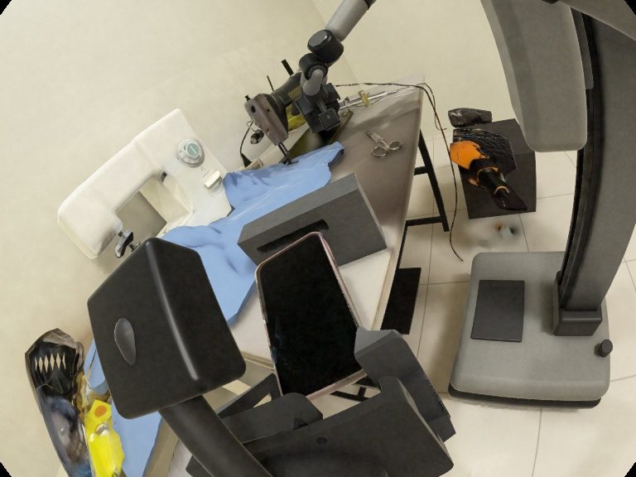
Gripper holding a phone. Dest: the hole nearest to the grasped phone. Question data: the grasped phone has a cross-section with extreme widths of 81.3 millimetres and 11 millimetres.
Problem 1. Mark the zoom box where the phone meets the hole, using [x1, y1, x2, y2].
[90, 180, 360, 450]
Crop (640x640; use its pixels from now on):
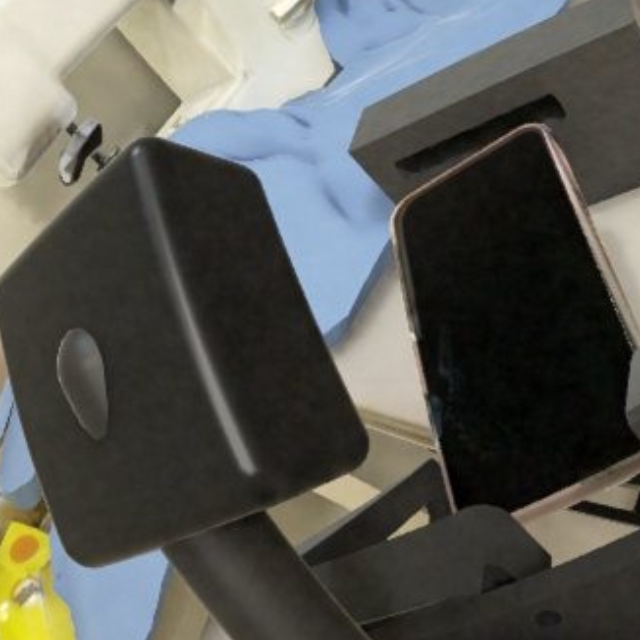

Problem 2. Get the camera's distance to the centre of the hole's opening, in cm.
28.6 cm

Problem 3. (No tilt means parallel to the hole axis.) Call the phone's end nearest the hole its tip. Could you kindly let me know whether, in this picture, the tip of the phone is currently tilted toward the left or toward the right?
The tip is tilted toward the left.

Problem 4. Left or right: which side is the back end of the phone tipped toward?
Right

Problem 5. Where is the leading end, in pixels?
(466, 167)

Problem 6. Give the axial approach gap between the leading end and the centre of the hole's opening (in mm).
17.1

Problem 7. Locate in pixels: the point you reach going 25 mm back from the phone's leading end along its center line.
(478, 206)

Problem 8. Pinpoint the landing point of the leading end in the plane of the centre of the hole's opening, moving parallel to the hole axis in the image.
(470, 142)

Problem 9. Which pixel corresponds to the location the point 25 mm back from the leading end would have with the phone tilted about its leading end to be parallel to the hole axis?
(461, 208)

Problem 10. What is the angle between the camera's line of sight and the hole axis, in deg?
39

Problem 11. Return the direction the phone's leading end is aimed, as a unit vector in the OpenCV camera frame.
[-0.26, -0.60, 0.76]

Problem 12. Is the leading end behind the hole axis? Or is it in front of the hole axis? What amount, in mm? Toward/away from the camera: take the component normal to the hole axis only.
0.9 mm behind

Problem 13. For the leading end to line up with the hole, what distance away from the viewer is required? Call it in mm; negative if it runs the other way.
-0.9

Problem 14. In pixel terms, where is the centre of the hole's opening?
(476, 141)

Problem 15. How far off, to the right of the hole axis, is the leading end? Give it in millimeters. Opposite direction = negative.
-2.8

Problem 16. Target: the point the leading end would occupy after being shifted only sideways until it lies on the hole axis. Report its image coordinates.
(473, 166)

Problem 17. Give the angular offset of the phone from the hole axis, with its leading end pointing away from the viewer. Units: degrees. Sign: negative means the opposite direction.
3

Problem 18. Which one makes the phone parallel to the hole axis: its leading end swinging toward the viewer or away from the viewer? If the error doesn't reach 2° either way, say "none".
toward

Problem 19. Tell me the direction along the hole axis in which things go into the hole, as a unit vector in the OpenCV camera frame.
[0.01, -0.62, 0.78]

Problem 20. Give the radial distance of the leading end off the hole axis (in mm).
2.9
